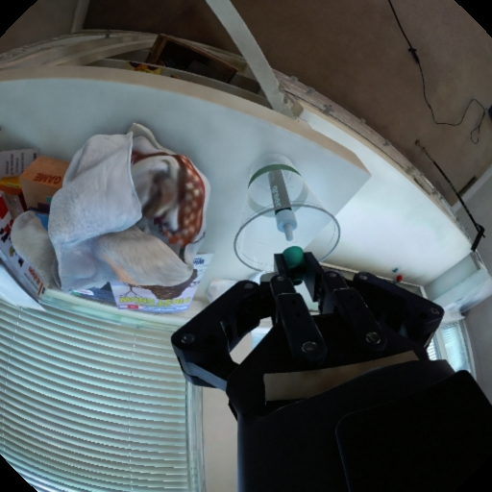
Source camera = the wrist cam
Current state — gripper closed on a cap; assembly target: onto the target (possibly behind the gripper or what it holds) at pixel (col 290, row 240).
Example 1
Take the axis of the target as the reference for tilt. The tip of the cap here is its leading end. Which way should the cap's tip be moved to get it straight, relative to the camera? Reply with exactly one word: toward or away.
toward
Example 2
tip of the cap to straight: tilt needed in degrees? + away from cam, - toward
-5°
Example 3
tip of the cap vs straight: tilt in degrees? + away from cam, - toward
+5°
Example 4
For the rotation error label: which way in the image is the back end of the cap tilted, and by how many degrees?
Left, 3°
